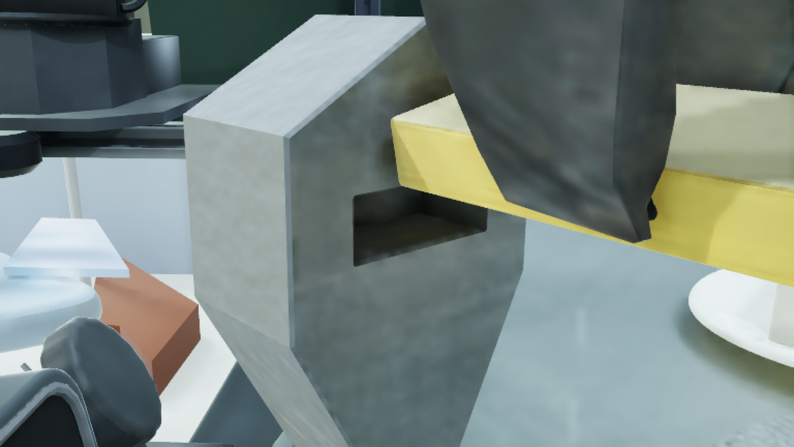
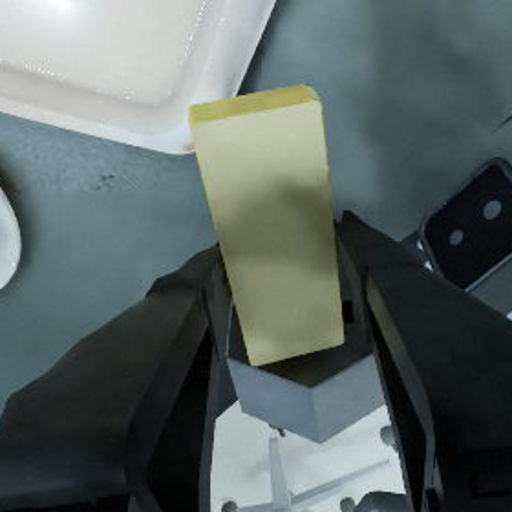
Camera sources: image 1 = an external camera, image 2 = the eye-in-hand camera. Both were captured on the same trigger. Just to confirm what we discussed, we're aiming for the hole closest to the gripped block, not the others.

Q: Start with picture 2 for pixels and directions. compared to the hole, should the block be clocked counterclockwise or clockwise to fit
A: clockwise
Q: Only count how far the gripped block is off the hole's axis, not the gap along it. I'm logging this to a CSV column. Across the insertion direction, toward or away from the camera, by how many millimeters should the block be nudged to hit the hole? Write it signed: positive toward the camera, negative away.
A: -14
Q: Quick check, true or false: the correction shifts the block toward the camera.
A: False
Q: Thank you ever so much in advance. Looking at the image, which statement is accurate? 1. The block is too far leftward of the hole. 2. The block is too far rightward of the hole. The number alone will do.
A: 1
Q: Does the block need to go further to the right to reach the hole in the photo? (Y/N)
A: Y
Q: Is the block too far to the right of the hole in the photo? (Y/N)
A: N
